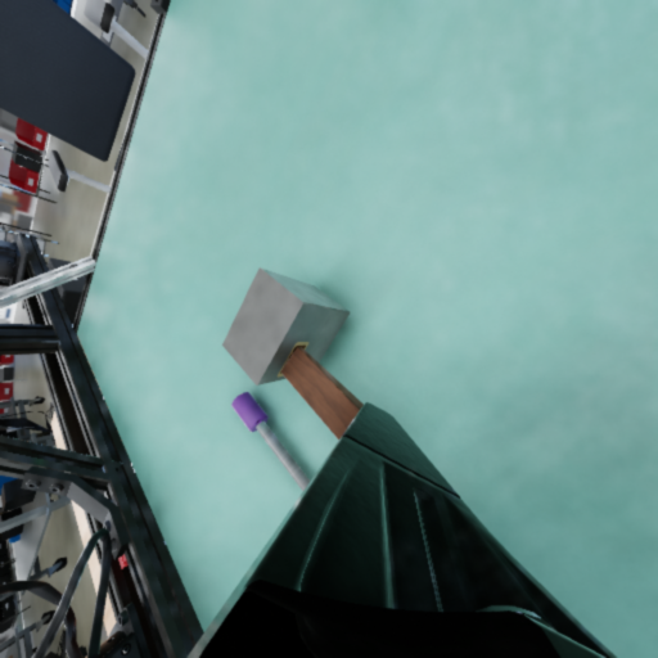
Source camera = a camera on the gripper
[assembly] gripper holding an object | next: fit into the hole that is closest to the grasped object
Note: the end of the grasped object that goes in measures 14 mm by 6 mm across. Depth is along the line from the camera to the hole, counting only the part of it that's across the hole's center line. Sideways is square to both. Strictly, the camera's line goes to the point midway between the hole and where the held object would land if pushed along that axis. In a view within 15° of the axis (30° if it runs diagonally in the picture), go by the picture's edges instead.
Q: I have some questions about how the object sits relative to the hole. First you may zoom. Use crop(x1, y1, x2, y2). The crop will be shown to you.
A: crop(250, 320, 380, 450)
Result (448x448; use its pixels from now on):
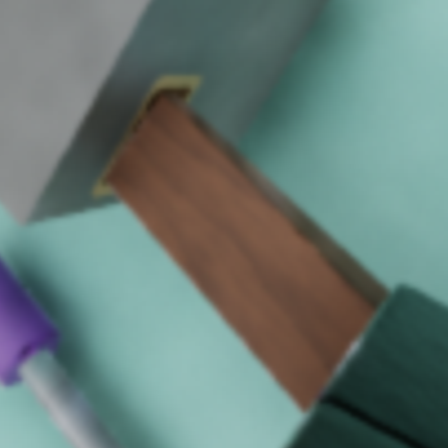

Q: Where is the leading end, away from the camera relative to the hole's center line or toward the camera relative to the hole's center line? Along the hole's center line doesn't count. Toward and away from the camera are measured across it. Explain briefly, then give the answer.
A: Leading end at (138, 135), hole at (147, 135)
Gap along the axis ≈ 1.8 mm
Pushed straight in, it lands at (129, 126)
Its miss has a component of 18.5 px toward the camera
Scale that way ≈ 3.57 px/mm
Offset = 18.5 / 3.57 = 5.2 mm
Final answer: Toward

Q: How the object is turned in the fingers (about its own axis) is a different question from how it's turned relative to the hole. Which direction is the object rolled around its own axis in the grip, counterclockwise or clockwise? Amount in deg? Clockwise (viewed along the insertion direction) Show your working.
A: Across its leading end, its midline runs from (109, 178) to (168, 91)
Square in the fingers, that would run from (115, 178) to (162, 91)
So it's rolled about 10° clockwise
Final answer: Clockwise, 10 deg

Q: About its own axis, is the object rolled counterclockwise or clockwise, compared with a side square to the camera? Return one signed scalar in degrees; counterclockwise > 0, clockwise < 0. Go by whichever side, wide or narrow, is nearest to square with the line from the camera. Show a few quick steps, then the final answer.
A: Across its leading end, its midline runs from (109, 178) to (168, 91)
Square to the camera, that would run from (97, 175) to (179, 96)
So it's rolled about 24° counterclockwise
Final answer: 24

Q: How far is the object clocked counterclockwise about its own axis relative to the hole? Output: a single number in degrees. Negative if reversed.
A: -6
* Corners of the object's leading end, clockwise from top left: (160, 90), (177, 92), (118, 178), (100, 179)
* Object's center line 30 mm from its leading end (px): (306, 308)
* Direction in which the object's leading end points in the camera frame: [-0.69, -0.57, 0.45]
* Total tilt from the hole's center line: 1 deg
